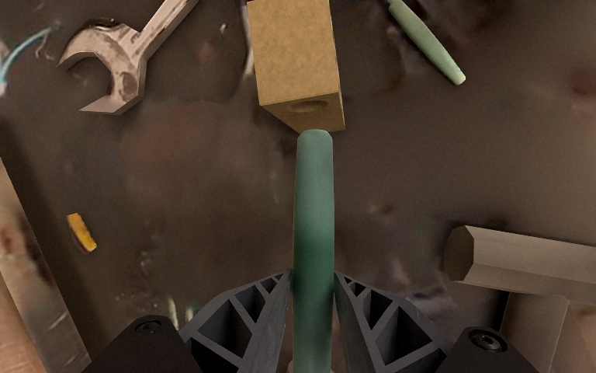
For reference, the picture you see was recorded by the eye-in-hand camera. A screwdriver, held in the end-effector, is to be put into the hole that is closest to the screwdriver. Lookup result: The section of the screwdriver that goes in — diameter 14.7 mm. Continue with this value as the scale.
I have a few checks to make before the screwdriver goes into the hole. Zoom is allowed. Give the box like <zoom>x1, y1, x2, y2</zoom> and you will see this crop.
<zoom>230, 60, 460, 290</zoom>
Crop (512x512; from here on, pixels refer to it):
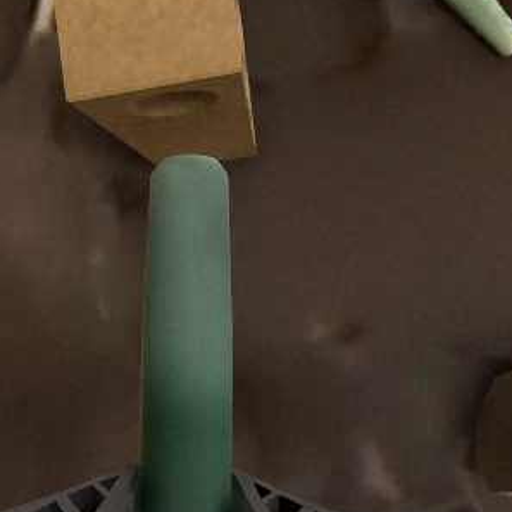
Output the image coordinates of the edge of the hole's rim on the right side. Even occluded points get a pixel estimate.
[219, 97]
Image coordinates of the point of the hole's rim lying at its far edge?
[173, 115]
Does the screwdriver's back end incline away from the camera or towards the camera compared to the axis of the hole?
Towards
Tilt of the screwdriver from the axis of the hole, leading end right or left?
Right
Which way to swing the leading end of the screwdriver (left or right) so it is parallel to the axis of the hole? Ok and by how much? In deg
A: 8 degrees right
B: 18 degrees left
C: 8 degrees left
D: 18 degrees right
C
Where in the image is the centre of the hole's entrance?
[172, 104]
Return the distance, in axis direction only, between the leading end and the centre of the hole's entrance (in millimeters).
9.5
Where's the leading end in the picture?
[189, 157]
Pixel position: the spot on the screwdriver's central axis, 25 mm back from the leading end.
[187, 295]
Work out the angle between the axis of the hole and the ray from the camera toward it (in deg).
76
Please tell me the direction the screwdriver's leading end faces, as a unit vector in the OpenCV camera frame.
[0.02, -1.00, 0.09]
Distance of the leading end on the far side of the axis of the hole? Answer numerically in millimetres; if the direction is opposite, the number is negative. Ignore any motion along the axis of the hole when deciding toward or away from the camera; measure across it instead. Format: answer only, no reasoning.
+1.6
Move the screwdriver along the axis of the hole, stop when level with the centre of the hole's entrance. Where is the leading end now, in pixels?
[183, 105]
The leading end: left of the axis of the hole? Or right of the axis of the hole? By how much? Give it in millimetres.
2.0 mm right
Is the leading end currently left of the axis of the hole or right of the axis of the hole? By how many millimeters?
2.0 mm right
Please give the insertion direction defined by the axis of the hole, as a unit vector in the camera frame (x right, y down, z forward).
[-0.12, -0.99, -0.03]
